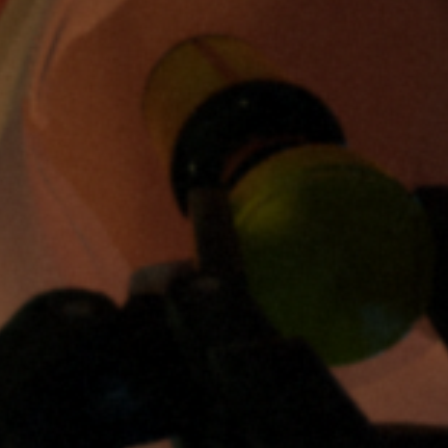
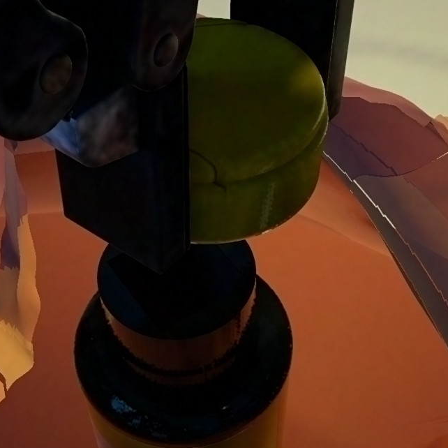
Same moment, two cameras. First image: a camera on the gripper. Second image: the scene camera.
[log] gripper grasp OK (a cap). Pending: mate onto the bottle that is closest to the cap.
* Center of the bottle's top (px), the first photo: [287, 204]
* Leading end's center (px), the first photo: [315, 238]
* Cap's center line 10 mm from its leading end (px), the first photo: [325, 261]
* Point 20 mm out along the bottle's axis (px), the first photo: [311, 236]
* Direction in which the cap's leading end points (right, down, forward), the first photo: [-0.02, -0.33, 0.95]
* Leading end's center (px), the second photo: [206, 160]
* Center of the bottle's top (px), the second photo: [176, 271]
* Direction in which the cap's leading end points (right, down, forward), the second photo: [-0.04, 0.69, 0.73]
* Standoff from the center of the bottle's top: 35 mm
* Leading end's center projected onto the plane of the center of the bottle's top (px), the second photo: [212, 273]
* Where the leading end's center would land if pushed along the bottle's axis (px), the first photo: [272, 181]
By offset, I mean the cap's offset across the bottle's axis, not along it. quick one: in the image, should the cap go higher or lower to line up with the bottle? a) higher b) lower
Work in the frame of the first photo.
b
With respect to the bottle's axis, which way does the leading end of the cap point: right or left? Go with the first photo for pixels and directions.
Right
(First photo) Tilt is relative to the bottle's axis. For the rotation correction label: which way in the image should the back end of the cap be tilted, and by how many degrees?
Right, 5°
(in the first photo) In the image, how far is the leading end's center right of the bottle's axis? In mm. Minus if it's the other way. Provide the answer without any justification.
-4
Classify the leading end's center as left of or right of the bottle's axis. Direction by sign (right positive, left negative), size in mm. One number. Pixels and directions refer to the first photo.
-4
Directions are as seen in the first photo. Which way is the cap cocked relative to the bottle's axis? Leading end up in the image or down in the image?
Up
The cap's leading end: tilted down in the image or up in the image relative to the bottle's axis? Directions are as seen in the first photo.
Up
